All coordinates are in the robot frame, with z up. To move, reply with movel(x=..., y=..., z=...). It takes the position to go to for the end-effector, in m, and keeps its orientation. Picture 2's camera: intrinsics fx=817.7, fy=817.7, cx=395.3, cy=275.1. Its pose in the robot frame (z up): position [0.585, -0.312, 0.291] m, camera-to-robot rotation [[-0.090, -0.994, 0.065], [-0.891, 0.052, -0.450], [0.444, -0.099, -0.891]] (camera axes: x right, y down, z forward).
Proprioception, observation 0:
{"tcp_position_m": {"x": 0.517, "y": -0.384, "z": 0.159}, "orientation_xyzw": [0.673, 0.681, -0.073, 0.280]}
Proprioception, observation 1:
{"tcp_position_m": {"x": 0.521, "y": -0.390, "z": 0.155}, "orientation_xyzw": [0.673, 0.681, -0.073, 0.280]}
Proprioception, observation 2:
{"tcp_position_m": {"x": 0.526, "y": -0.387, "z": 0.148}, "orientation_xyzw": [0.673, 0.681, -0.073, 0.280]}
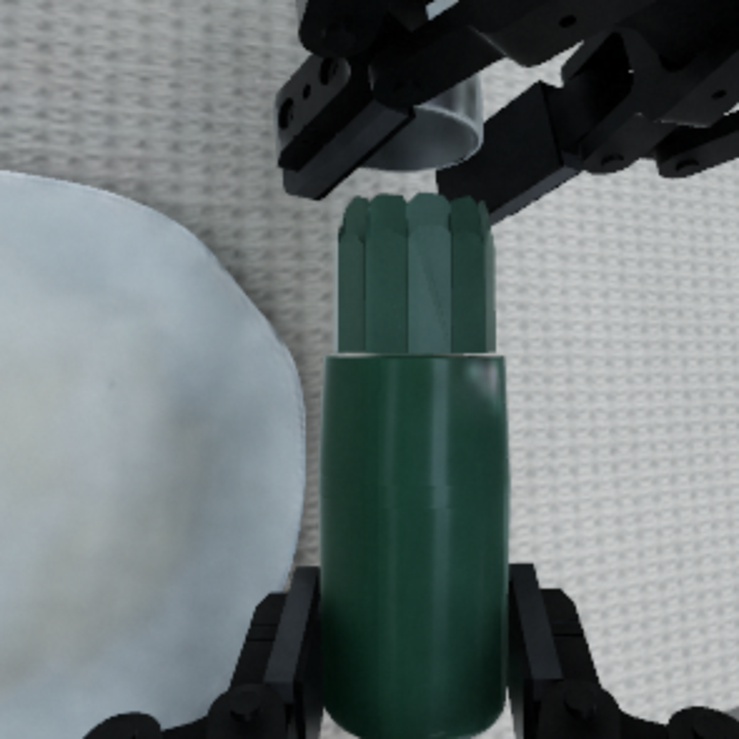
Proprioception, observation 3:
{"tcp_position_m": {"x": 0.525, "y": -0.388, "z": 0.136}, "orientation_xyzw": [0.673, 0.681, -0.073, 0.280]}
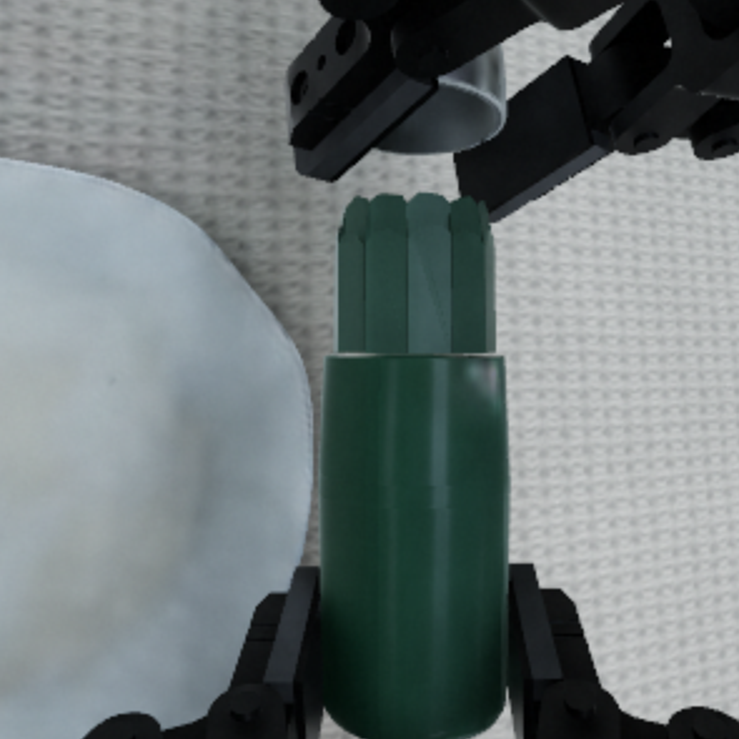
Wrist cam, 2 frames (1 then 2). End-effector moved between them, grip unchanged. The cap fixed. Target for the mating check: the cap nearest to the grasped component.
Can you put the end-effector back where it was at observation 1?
movel(x=0.521, y=-0.390, z=0.155)
